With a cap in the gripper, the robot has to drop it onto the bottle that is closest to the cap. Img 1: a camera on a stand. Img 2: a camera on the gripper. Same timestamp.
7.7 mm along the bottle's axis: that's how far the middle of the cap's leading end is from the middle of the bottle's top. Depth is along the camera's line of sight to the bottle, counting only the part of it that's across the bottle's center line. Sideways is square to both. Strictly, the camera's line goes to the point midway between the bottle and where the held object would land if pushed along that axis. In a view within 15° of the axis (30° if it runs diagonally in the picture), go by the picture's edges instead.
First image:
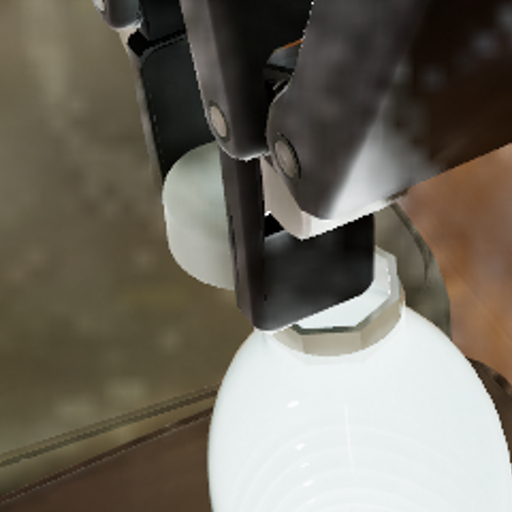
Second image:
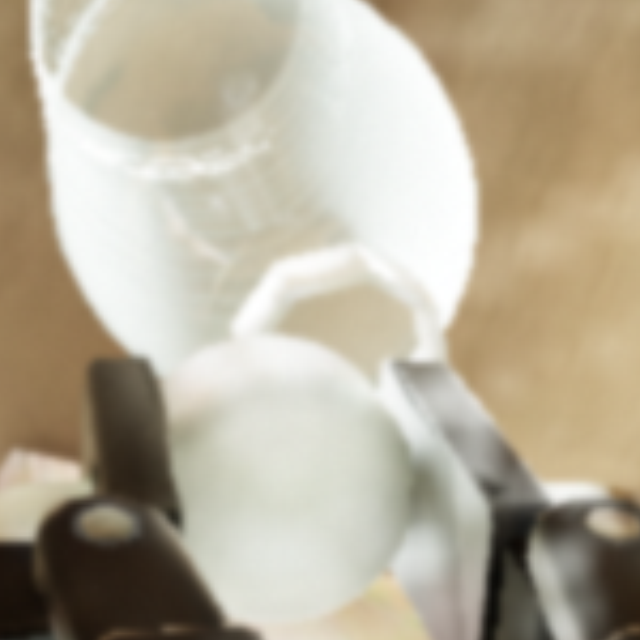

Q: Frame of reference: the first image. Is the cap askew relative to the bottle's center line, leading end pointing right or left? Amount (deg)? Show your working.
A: Leading end at [252, 232]
10 mm back along its center line: [250, 188]
If it were straight, that would be at [243, 190]
The difference has a component of 6.8 px right
At about 6.02 px/mm, that's 6.8 / 6.02 = 1.1 mm
Its back end leans asin(1.1 / 10) = 6° that way, so its leading end points left
Answer: 6° left
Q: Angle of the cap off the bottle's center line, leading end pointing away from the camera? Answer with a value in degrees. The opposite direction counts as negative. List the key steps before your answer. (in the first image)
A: If it were straight, the cap would be seen about 47° from end-on
It's seen about 49° from end-on
Its back end leans 49 - 47 = 2° away from the camera, so its leading end points towards the camera
Answer: -2
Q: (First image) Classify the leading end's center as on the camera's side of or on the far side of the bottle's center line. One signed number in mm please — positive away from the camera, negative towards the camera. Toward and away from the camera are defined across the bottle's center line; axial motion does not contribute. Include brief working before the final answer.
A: The first image: leading end at [252, 232], bottle at [327, 281]
The second image: leading end at [260, 458], bottle at [347, 367]
Let g be the gap along the axis, d the offset away from the first image's camera, and s the offset to the right in the first image
s ≈ -11.2 mm
In the first image it looks 10.0 mm out along the axis: 0.69 g + 0.73 d + 0.03 s = 10.0
In the second image it looks 5.2 mm out along the axis: 0.49 g - 0.68 d - 0.55 s = 5.2
Solving: g = 7.7 mm, d = 6.9 mm
Answer: +6.9
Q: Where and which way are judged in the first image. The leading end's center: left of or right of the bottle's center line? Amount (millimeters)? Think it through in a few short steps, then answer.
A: Leading end at [252, 232], bottle at [327, 281]
Gap along the axis ≈ 7.7 mm
Pushed straight on, it lands at [259, 263]
Its miss has a component of 64.7 px left
Scale that way ≈ 5.78 px/mm
Offset = 64.7 / 5.78 = 11.2 mm
Answer: 11.2 mm left
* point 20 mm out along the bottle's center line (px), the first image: [315, 195]
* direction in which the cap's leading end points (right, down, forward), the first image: [0.14, 0.75, 0.64]
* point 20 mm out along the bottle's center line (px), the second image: [389, 454]
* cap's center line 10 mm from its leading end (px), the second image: [277, 495]
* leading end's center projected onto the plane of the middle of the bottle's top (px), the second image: [249, 424]
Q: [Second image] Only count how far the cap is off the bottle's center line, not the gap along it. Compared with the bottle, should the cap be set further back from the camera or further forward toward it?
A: Further forward
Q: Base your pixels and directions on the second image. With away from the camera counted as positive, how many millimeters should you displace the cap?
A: -2.6 mm
